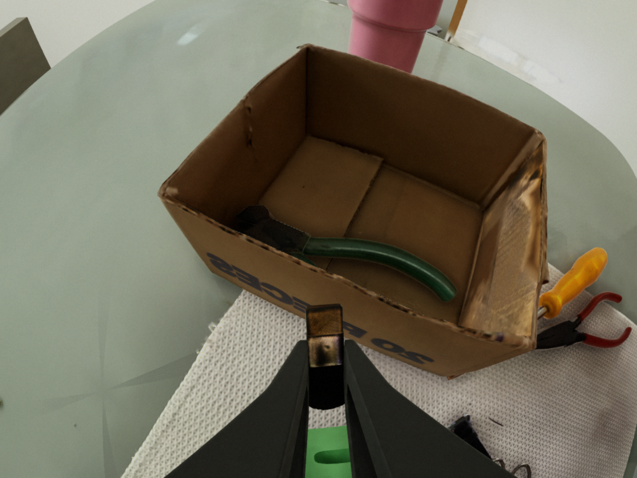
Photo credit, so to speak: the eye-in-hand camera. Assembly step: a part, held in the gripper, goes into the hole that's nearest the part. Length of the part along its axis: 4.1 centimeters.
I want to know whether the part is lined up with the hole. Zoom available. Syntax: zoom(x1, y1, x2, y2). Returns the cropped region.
zoom(210, 198, 490, 478)
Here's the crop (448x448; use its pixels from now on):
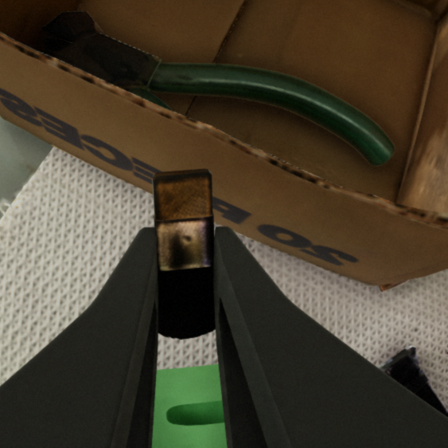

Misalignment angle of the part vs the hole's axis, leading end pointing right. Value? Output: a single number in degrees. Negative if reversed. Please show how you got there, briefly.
Leading end at (188, 334)
30 mm back along its center line: (184, 221)
If it were straight, that would be at (187, 220)
The difference has a component of 3.6 px left
At about 4.83 px/mm, that's 3.6 / 4.83 = 0.7 mm
Its back end leans asin(0.7 / 30) = 1° that way, so its leading end points right
Final answer: 1

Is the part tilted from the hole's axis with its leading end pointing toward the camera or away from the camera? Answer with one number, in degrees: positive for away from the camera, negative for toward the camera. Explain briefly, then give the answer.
Leading end at (188, 334)
30 mm back along its center line: (184, 221)
If it were straight, that would be at (187, 220)
The difference has a component of 0.5 px toward the camera
At about 2.01 px/mm, that's 0.5 / 2.01 = 0.2 mm
Its back end leans asin(0.2 / 30) = 0° that way
Final answer: 0

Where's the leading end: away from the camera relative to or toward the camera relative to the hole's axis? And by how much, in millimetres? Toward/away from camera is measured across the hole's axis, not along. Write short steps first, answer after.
Leading end at (188, 334), hole at (211, 412)
Gap along the axis ≈ 25.8 mm
Pushed straight in, it lands at (188, 409)
Its miss has a component of 3.6 px away from the camera
Scale that way ≈ 2.64 px/mm
Offset = 3.6 / 2.64 = 1.4 mm
Final answer: Away, 1.4 mm
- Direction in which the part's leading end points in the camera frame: [0.04, 0.99, 0.14]
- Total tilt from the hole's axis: 2°
